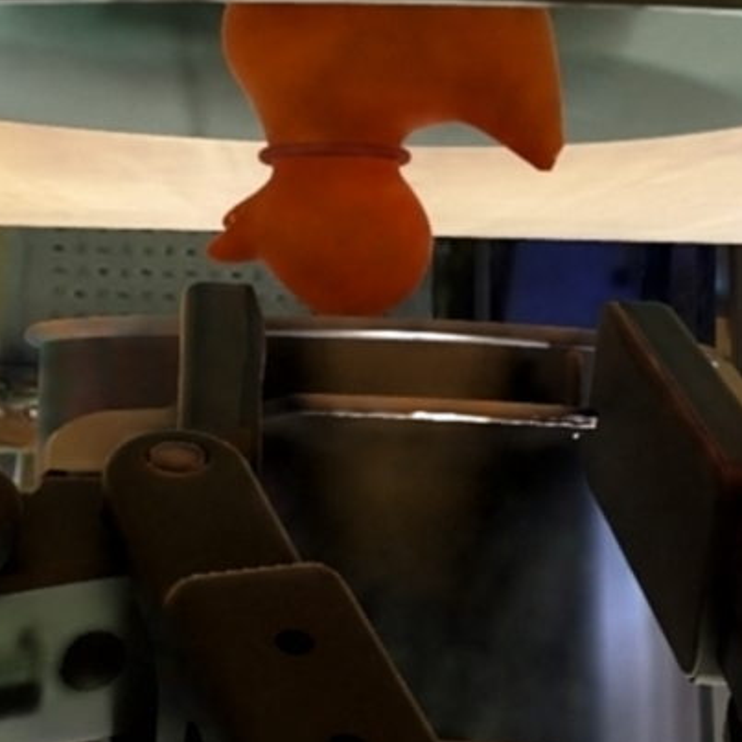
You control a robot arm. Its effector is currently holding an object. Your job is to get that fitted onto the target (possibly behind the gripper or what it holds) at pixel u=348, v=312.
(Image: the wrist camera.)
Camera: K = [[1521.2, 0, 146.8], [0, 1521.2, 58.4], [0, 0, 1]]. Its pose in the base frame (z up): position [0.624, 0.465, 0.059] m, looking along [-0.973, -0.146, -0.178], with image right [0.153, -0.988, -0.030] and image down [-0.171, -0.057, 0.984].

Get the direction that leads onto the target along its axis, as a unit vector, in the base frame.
[0.00, 0.00, -1.00]

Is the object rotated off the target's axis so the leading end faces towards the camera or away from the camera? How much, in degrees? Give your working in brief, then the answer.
If it were straight, the object would be seen about 90° from end-on
It's seen about 86° from end-on
Its tail end leans 90 - 86 = 4° towards the camera, so its leading end points away from the camera
Answer: Away, 4 degrees

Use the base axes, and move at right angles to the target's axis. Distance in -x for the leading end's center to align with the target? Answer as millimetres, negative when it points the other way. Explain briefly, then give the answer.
Move right ≈ -1.8 mm, along [0.28, -0.96, 0.00]
Move away from the camera ≈ -2.5 mm, along [-0.96, -0.28, 0.00]
x: -1.8 × 0.28 + -2.5 × -0.96 = 1.9 mm
Answer: -1.9

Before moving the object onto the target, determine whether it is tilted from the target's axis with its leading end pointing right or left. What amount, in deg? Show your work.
Leading end at [361, 342]
30 mm back along its center line: [360, 563]
If it were straight, that would be at [360, 561]
The difference has a component of 0.2 px left
At about 7.31 px/mm, that's 0.2 / 7.31 = 0.0 mm
Its tail end leans asin(0.0 / 30) = 0° that way
Answer: 0 degrees

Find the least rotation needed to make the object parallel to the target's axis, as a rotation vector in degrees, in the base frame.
[1, -4, 0]

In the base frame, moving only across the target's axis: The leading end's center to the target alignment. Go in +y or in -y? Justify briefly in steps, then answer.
Move right ≈ -1.8 mm, along [0.28, -0.96, 0.00]
Move away from the camera ≈ -2.5 mm, along [-0.96, -0.28, 0.00]
y: -1.8 × -0.96 + -2.5 × -0.28 = 2.4 mm
Answer: +y

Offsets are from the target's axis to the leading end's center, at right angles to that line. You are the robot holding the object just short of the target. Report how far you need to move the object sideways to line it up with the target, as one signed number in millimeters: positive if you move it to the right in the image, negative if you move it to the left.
-1.8 mm

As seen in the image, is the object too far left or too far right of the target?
Too far right

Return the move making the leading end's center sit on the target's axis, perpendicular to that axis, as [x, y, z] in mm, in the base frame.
[1.9, 2.5, 0.0]

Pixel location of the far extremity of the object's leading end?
[360, 361]

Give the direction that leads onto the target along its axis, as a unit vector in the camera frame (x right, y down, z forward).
[0.03, -0.98, 0.18]

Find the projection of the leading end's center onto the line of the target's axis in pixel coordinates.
[348, 341]

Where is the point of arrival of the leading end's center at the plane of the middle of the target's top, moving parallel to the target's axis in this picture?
[361, 312]
